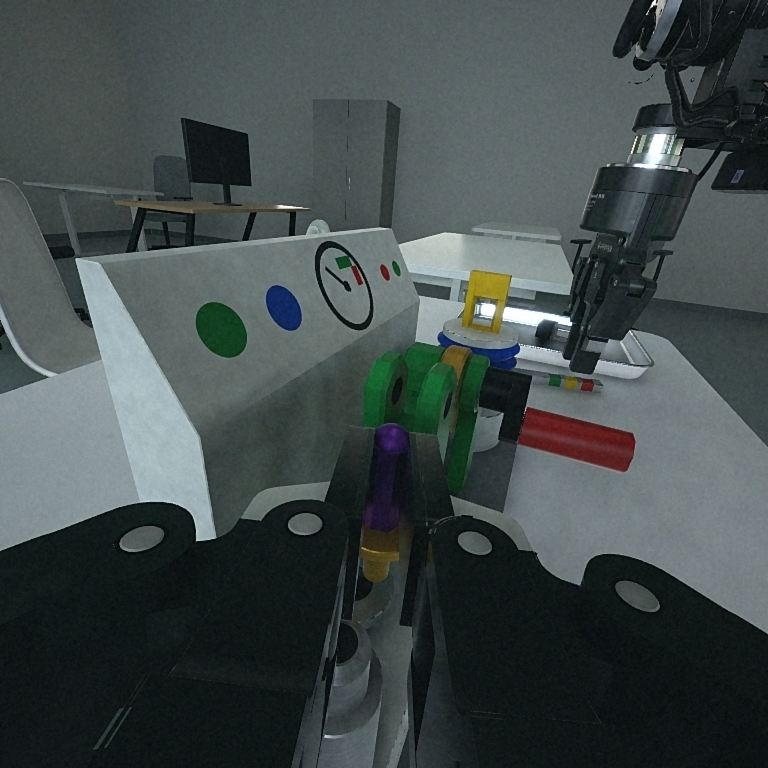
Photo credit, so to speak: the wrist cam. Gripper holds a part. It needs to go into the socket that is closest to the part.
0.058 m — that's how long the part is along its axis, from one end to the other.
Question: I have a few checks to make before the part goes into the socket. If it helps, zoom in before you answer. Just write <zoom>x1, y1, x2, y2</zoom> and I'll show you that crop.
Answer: <zoom>320, 500, 450, 630</zoom>
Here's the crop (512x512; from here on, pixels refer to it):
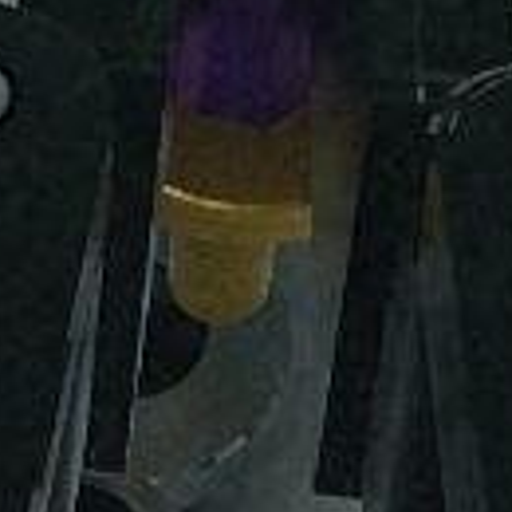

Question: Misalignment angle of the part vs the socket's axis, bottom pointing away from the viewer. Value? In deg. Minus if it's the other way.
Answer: 4

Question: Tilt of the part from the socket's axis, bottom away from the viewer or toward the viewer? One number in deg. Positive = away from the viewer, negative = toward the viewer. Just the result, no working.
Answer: 4

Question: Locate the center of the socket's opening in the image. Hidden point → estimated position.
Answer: (131, 325)

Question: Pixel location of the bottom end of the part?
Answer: (216, 298)

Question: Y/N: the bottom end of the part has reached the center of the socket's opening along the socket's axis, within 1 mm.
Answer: No

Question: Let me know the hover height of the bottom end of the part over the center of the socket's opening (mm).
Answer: 4

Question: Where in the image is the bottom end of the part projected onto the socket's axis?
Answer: (133, 290)

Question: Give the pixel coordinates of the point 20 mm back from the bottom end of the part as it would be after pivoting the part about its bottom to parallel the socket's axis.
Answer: (233, 116)

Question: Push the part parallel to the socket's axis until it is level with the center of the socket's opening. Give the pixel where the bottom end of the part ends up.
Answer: (212, 334)
